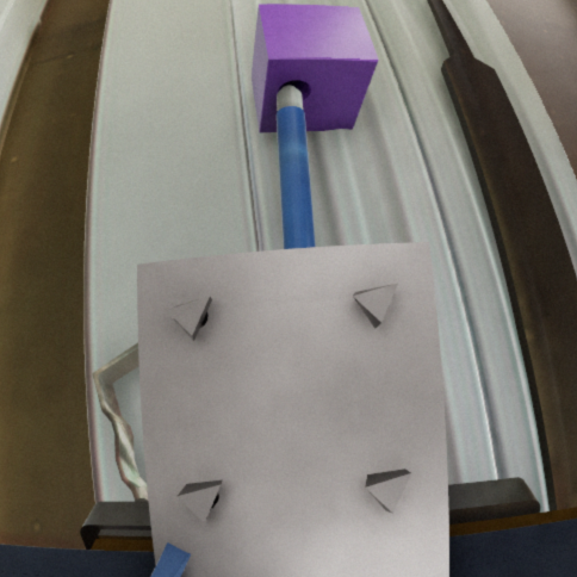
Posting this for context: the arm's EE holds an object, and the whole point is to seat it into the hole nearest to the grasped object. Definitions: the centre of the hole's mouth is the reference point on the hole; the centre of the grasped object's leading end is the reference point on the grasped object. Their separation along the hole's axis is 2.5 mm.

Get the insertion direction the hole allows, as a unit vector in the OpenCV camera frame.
[-0.15, -0.97, 0.17]
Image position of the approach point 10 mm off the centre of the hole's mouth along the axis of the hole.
[298, 110]
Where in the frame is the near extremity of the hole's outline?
[291, 80]
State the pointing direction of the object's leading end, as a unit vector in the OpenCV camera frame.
[-0.06, -0.99, 0.11]
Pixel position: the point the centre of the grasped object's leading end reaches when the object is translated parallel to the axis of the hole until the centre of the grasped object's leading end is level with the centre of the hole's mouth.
[287, 84]
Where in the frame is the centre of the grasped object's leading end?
[288, 89]
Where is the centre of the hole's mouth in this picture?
[294, 91]
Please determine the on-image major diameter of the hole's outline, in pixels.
35 px
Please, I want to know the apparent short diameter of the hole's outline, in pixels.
22 px
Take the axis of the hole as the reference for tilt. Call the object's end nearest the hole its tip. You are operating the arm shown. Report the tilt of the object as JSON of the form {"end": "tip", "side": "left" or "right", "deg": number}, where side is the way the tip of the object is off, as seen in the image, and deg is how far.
{"end": "tip", "side": "right", "deg": 5}
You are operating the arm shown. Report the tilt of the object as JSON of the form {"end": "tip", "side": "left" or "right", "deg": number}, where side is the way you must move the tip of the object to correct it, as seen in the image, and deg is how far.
{"end": "tip", "side": "left", "deg": 5}
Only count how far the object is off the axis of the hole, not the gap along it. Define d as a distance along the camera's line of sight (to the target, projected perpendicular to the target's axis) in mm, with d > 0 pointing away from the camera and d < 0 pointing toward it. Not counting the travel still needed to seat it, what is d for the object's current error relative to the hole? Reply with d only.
-4.5
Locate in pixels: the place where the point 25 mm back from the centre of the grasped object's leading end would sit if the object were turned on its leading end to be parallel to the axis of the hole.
[298, 140]
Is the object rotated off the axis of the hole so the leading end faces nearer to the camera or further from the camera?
nearer
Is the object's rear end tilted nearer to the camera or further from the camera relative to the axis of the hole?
further
